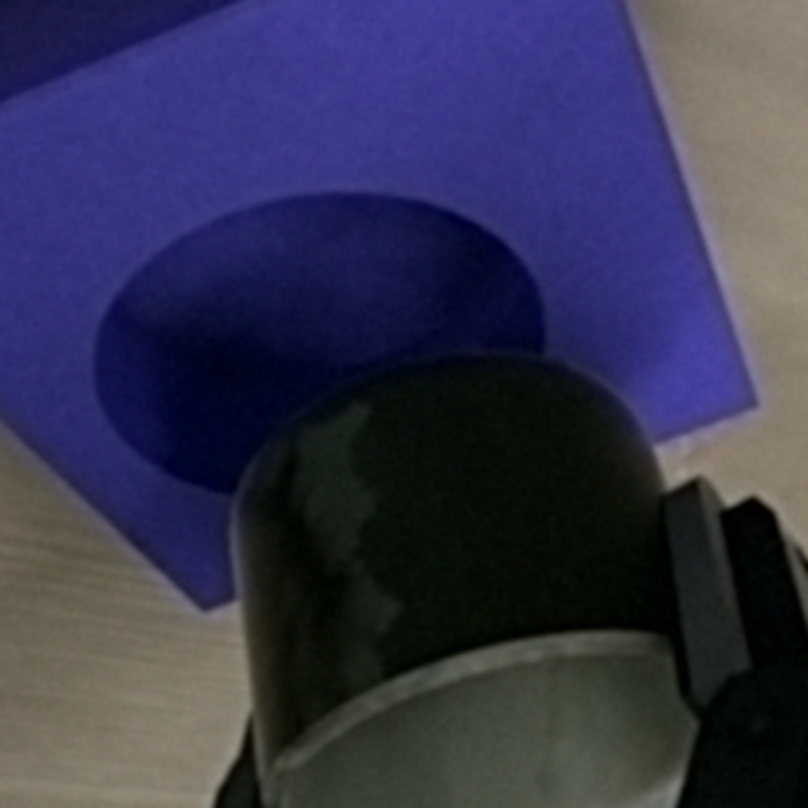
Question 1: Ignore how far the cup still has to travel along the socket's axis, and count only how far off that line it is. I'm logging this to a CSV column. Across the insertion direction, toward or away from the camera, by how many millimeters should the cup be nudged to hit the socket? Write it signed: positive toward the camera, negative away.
13.6
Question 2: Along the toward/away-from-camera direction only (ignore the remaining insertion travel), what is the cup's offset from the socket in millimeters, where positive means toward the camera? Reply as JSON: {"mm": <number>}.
{"mm": -13.6}
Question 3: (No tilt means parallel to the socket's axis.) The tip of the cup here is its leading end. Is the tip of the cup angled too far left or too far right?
Too far left
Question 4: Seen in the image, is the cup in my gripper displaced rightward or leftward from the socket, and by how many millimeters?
Rightward, 12.6 mm
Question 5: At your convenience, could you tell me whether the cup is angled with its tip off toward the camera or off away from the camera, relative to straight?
Toward
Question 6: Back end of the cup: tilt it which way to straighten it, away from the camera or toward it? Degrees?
Toward the camera, 3.2°
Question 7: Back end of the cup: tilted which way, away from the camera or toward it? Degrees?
Away from the camera, 3.2°
